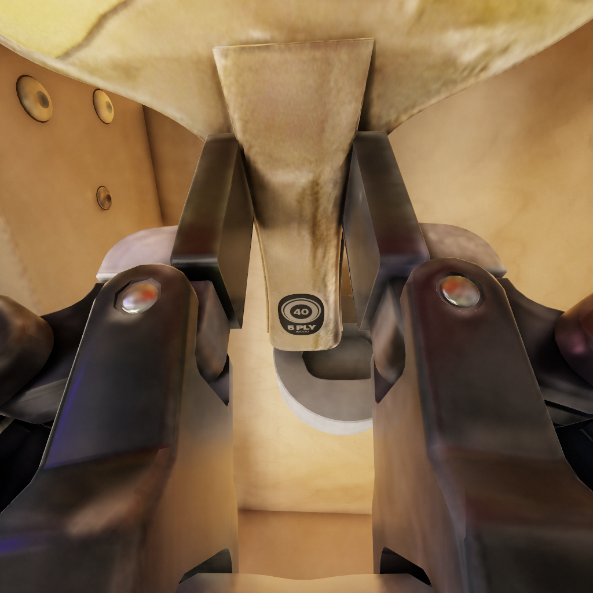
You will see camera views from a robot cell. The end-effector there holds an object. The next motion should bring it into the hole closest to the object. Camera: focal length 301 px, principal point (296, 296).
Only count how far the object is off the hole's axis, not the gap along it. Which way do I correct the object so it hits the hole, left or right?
right

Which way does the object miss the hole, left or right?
left

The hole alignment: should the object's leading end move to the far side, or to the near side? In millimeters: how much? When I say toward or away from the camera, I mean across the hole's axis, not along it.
Near side, 4.0 mm

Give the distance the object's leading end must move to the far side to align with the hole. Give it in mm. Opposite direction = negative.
-4.0

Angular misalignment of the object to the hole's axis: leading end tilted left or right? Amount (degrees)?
0°
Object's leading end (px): (304, 327)
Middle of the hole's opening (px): (342, 349)
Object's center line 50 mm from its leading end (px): (304, 246)
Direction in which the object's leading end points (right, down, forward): [0.02, 0.60, 0.80]
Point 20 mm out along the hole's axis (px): (347, 327)
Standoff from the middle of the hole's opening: 9.0 mm
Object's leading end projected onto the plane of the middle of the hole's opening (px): (304, 337)
